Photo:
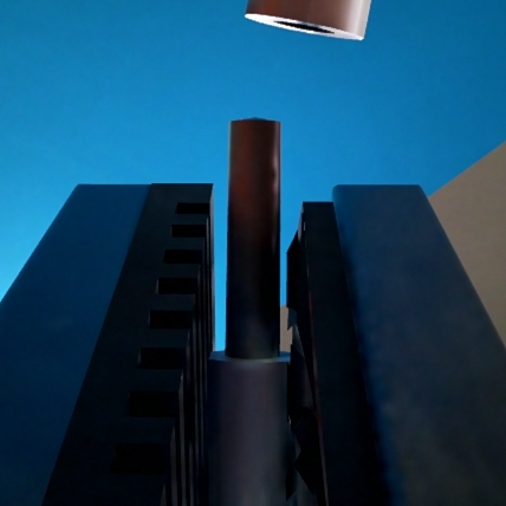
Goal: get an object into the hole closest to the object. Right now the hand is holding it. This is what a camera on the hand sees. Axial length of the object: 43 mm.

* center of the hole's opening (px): (304,25)
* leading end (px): (255,117)
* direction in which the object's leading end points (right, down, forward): [0.01, -1.00, -0.02]
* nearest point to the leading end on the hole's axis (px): (281,118)
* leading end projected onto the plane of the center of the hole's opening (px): (274,37)

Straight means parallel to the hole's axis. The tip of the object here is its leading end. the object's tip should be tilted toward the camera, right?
yes

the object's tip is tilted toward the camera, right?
no

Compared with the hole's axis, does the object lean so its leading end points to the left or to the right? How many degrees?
13° left

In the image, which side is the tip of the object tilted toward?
Left

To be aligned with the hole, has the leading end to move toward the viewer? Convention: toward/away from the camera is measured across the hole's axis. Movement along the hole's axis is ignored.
yes

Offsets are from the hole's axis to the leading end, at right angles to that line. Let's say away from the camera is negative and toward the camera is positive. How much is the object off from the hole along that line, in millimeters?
-9.2 mm
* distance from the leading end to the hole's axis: 9.3 mm
